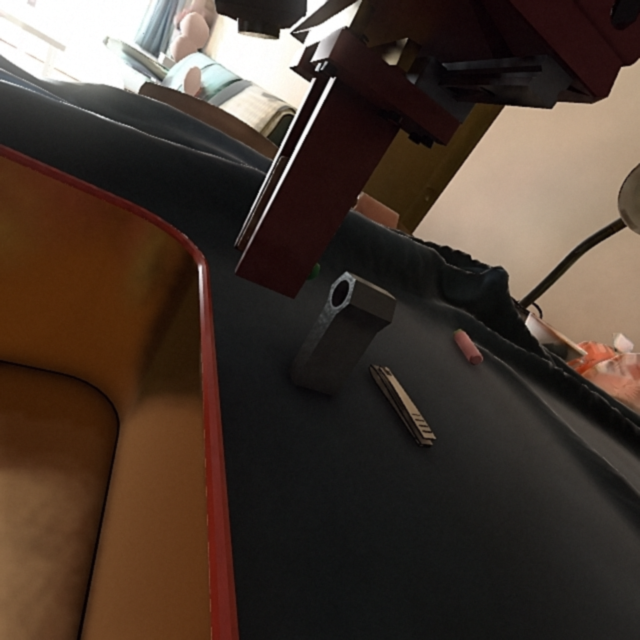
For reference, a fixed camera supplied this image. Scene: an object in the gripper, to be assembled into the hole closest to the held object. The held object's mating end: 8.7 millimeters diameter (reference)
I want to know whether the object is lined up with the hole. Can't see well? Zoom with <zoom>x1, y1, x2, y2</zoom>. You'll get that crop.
<zoom>290, 230, 390, 330</zoom>
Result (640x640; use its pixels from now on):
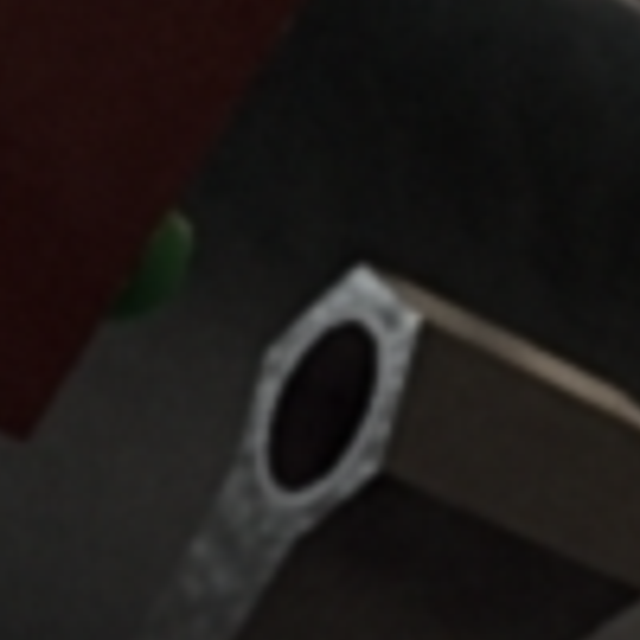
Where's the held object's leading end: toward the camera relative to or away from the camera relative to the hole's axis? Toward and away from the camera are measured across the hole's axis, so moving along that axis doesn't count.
away
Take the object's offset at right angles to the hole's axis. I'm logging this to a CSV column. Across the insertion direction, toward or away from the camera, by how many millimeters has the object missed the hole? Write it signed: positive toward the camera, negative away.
-2
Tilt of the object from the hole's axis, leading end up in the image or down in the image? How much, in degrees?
up, 6.6 degrees
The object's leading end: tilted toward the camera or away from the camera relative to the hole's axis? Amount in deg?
toward, 3.4 degrees
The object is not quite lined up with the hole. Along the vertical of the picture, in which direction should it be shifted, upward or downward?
Downward
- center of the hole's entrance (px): (320, 405)
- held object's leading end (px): (180, 272)
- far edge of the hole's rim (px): (281, 385)
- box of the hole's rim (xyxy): [265, 319, 379, 492]
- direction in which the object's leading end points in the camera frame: [0.88, 0.24, 0.41]
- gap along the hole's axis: 12 mm
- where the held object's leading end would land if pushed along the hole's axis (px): (332, 345)
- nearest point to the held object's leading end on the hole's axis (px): (166, 333)
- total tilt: 7.5 degrees
